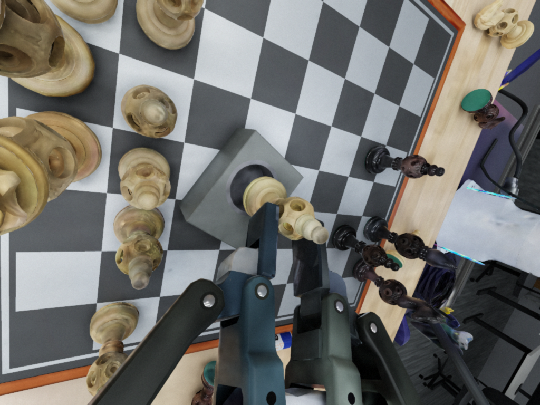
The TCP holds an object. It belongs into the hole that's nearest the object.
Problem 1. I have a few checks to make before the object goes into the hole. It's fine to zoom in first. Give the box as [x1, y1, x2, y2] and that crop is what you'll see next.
[210, 160, 370, 320]
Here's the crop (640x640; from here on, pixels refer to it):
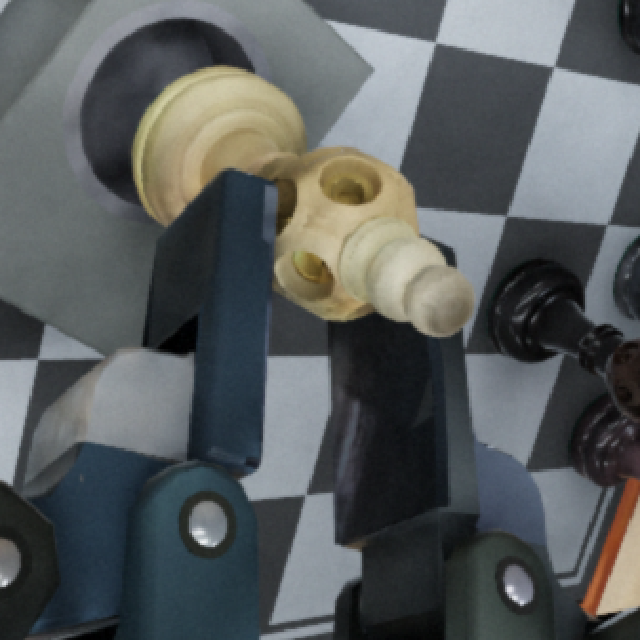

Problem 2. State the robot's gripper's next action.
Swing the object's back end 3° right and 3° down in the image, pivoting on its leading end. Shift the object 5.3 mm left and 6.1 mm up in the image. Then push it straight in.
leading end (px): (209, 150)
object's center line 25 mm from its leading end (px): (278, 194)
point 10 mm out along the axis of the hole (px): (200, 132)
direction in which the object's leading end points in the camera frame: [-0.42, -0.27, 0.87]
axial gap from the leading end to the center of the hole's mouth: 2.4 mm
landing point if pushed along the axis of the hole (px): (203, 146)
